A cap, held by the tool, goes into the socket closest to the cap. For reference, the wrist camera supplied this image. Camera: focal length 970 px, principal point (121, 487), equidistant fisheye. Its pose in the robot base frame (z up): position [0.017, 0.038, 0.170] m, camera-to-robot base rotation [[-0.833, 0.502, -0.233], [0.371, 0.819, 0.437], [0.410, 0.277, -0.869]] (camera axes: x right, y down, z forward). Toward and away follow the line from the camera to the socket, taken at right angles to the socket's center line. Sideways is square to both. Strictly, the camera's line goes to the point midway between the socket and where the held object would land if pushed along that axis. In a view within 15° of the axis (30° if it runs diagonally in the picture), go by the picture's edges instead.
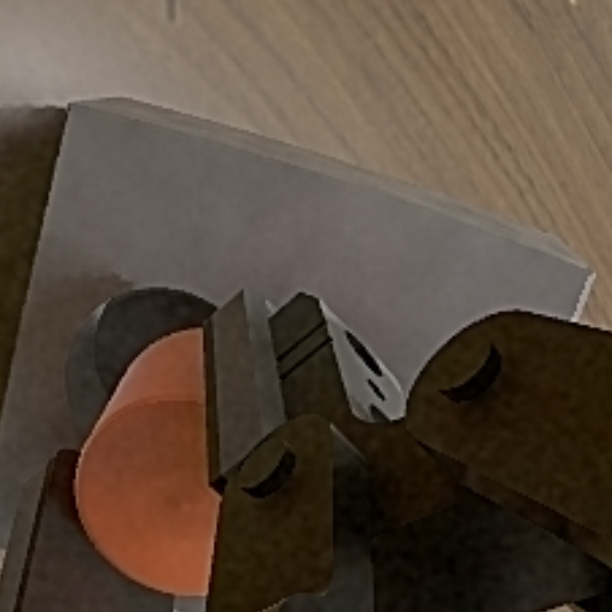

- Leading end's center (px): (211, 421)
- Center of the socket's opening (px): (161, 386)
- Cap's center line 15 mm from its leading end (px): (195, 468)
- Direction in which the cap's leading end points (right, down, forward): [0.22, -0.44, 0.87]
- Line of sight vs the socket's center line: 22 degrees
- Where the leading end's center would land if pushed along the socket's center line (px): (215, 414)
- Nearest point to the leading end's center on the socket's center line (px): (156, 392)

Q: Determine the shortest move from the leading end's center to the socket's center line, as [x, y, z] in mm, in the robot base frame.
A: [4.2, -6.0, -4.5]

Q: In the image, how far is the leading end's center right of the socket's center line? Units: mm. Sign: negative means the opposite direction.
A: 8.6

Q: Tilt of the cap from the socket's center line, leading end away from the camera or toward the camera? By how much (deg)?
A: 1 degree toward

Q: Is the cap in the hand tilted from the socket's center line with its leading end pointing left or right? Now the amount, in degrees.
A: 3 degrees left

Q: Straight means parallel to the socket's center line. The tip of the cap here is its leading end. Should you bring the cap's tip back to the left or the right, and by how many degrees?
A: The right, 3°

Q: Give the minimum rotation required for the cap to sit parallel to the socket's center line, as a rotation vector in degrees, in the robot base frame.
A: [2, 1, -2]
